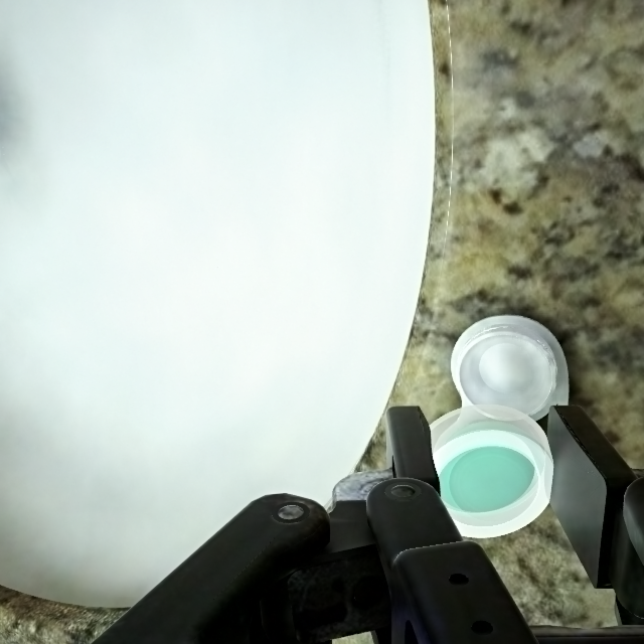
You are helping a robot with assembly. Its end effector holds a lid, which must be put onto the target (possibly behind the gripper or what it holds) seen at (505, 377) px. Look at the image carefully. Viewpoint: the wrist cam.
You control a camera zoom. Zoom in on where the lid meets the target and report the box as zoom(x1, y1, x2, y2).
zoom(304, 250, 644, 590)
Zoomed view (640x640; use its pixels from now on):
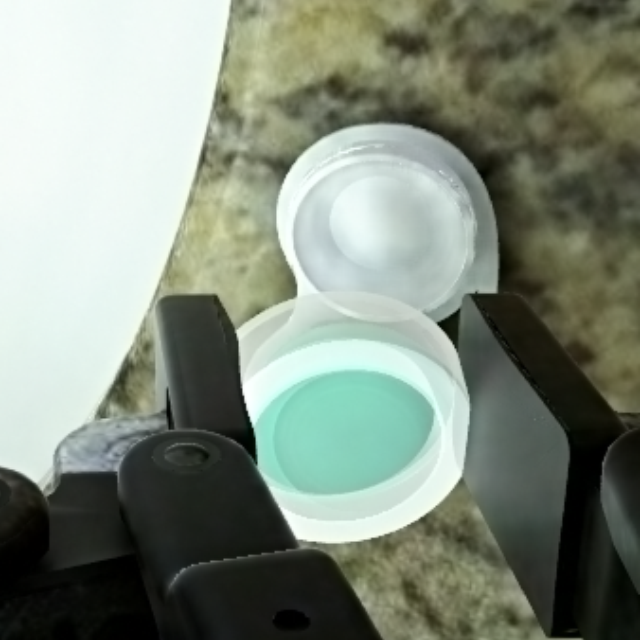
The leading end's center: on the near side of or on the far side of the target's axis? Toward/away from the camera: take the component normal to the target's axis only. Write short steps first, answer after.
Leading end at (331, 400), target at (378, 240)
Gap along the axis ≈ 42.3 mm
Pushed straight on, it lands at (362, 254)
Its miss has a component of 17.0 px to the far side
Scale that way ≈ 6.2 px/mm
Offset = 17.0 / 6.2 = 2.7 mm
=> far side
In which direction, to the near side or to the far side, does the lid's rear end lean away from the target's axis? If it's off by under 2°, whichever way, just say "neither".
far side
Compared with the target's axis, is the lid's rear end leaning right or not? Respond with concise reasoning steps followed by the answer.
Leading end at (331, 400)
10 mm back along its center line: (346, 454)
If it were straight, that would be at (321, 444)
The difference has a component of 26.1 px right
At about 8.99 px/mm, that's 26.1 / 8.99 = 2.9 mm
Its rear end leans asin(2.9 / 10) = 17° that way, so its leading end points left
=> yes
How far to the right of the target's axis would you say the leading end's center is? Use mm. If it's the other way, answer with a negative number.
-1.8
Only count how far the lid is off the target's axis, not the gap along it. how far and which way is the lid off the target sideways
1.8 mm left
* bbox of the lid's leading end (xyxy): [199, 290, 464, 501]
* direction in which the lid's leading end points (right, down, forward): [0.01, -0.46, 0.89]
